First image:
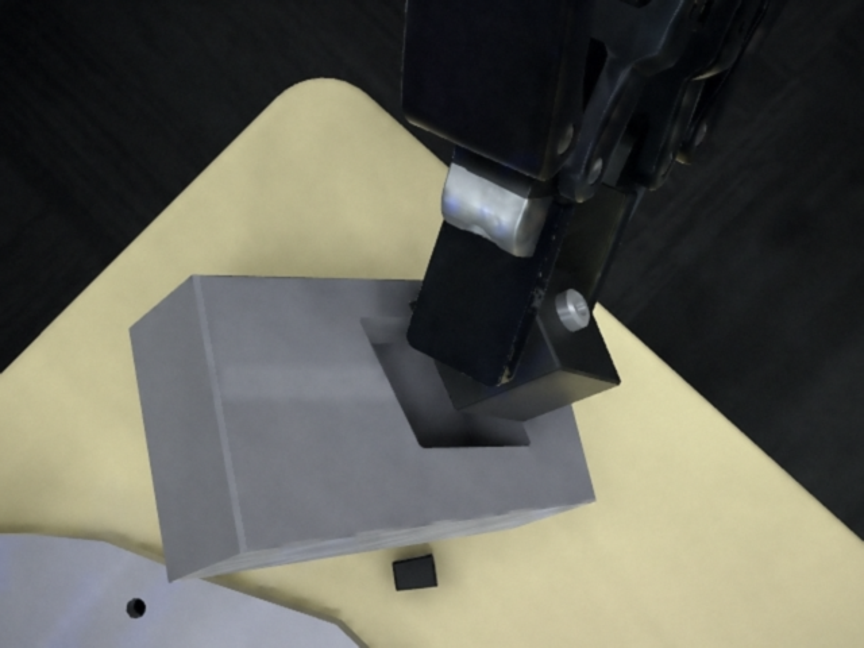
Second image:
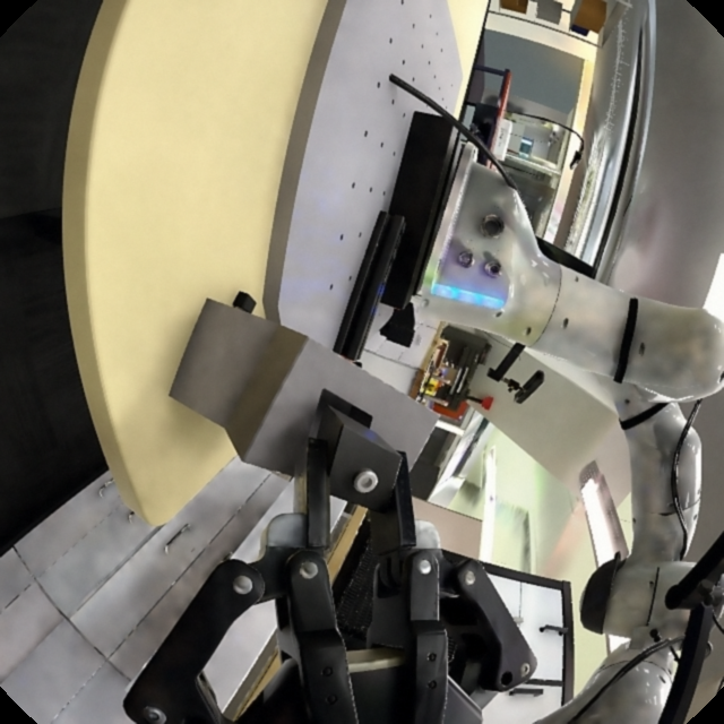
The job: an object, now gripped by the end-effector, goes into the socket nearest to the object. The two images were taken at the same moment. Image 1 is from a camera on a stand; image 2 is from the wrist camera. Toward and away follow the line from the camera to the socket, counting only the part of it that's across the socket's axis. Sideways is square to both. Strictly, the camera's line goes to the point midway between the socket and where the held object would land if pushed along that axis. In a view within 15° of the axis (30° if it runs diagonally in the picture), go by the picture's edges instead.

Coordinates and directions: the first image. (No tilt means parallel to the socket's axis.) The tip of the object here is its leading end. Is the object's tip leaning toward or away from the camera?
It's leaning toward the camera.

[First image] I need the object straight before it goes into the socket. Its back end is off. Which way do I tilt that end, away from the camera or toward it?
Toward the camera.
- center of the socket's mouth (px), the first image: (447, 383)
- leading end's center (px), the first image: (466, 364)
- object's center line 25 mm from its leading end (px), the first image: (569, 321)
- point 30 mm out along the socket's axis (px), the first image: (542, 336)
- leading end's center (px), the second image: (345, 446)
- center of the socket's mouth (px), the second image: (341, 435)
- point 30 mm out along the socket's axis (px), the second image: (385, 471)
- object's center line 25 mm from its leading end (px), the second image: (366, 474)
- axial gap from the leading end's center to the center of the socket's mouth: 6.4 mm
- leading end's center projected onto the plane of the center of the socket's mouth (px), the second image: (337, 439)
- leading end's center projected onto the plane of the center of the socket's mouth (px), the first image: (447, 374)
